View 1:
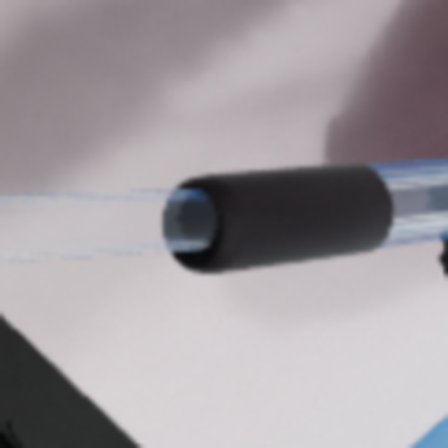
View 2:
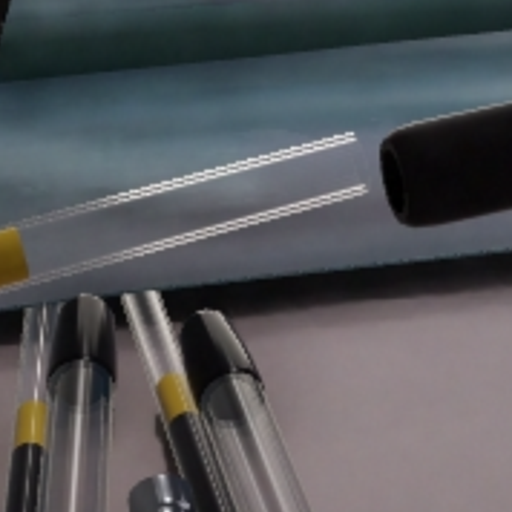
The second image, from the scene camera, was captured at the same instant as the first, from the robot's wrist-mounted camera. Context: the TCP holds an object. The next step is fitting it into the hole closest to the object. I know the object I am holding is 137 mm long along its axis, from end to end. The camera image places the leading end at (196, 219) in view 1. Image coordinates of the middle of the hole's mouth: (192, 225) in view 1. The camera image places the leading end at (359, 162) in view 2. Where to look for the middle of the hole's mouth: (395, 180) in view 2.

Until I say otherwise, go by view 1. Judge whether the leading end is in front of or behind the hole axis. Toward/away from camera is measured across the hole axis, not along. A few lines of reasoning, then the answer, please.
View 1: leading end at (196, 219), hole at (192, 225)
View 2: leading end at (359, 162), hole at (395, 180)
Let g be the gap along the axis, d the offset away from view 1's camera, and s the offset downward in view 1
s ≈ -0.6 mm
In view 1 it looks -0.5 mm out along the axis: 0.69 g + 0.72 d = -0.5
In view 2 it looks 2.7 mm out along the axis: 0.97 g - 0.09 d - 0.23 s = 2.7
Solving: g = 2.4 mm, d = -3.0 mm
So: In front
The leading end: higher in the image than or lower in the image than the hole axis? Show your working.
Leading end at (196, 219), hole at (192, 225)
Gap along the axis ≈ 2.4 mm
Pushed straight in, it lands at (213, 218)
Its miss has a component of 6.4 px toward the top of the picture
Scale that way ≈ 10.71 px/mm
Offset = 6.4 / 10.71 = 0.6 mm
So: Higher
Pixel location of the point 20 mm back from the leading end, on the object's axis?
(40, 227)
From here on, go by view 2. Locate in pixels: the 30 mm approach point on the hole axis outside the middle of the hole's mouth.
(68, 269)
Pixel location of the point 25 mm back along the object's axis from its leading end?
(89, 235)
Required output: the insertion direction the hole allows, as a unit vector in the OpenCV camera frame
[0.93, -0.23, 0.28]
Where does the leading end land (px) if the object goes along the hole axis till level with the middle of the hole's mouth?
(384, 155)
